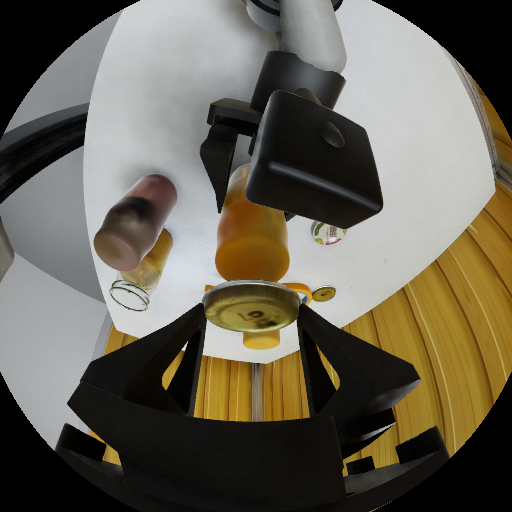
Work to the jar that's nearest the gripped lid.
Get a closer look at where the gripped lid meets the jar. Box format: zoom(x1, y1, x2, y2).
zoom(180, 210, 320, 350)
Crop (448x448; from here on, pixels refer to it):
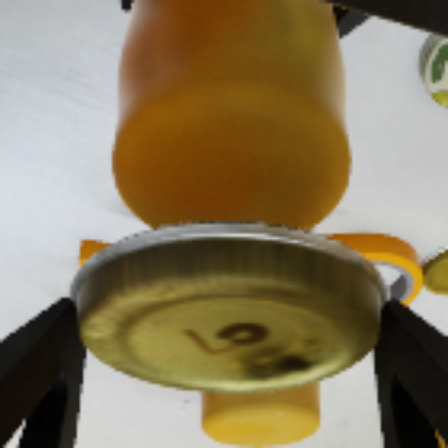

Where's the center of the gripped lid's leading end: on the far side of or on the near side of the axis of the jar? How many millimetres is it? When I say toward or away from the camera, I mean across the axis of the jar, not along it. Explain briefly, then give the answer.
Leading end at (229, 303), jar at (231, 189)
Gap along the axis ≈ 26.3 mm
Pushed straight on, it lands at (229, 196)
Its miss has a component of 6.7 px to the far side
Scale that way ≈ 3.06 px/mm
Offset = 6.7 / 3.06 = 2.2 mm
=> far side, 2.2 mm

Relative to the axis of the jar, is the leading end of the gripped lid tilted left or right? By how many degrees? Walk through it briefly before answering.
Leading end at (229, 303)
10 mm back along its center line: (228, 352)
If it were straight, that would be at (229, 351)
The difference has a component of 0.5 px left
At about 5.61 px/mm, that's 0.5 / 5.61 = 0.1 mm
Its rear end leans asin(0.1 / 10) = 1° that way, so its leading end points right
=> right, 1 degree

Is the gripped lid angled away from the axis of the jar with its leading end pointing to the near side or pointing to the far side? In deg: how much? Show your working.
If it were straight, the gripped lid would be seen about 60° from end-on
It's seen about 64° from end-on
Its rear end leans 64 - 60 = 4° to the far side, so its leading end points to the near side
=> near side, 4 degrees
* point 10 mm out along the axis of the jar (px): (231, 227)
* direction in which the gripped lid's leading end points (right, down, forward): [0.00, -0.76, 0.65]
